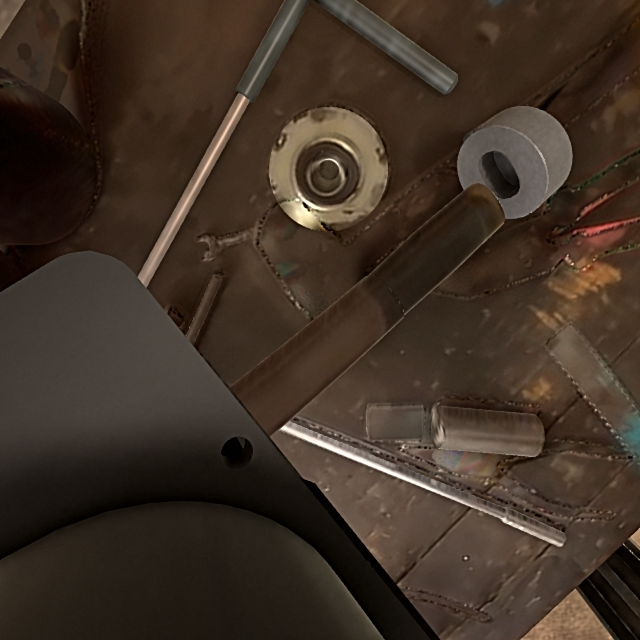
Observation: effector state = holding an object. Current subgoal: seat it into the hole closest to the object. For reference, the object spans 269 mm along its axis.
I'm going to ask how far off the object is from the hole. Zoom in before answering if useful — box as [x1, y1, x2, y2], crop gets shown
[380, 90, 630, 340]
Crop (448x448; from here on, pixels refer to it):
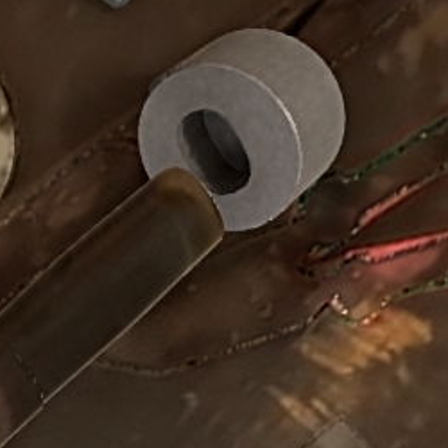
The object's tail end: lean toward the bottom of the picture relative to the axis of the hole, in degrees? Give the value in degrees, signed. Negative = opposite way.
0
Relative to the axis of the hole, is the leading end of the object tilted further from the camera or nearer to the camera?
Nearer
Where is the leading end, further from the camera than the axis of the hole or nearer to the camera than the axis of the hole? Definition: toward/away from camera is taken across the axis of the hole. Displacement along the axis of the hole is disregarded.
Nearer
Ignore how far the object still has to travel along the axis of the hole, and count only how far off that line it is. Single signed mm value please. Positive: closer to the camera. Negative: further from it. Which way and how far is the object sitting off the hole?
2
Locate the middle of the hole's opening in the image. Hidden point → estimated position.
(212, 153)
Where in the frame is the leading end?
(196, 200)
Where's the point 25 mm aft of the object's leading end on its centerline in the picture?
(127, 260)
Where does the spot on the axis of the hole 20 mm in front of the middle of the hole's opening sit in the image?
(163, 194)
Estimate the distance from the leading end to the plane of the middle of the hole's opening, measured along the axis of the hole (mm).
15 mm
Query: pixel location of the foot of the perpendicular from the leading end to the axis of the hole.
(174, 185)
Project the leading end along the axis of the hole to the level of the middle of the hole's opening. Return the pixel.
(234, 167)
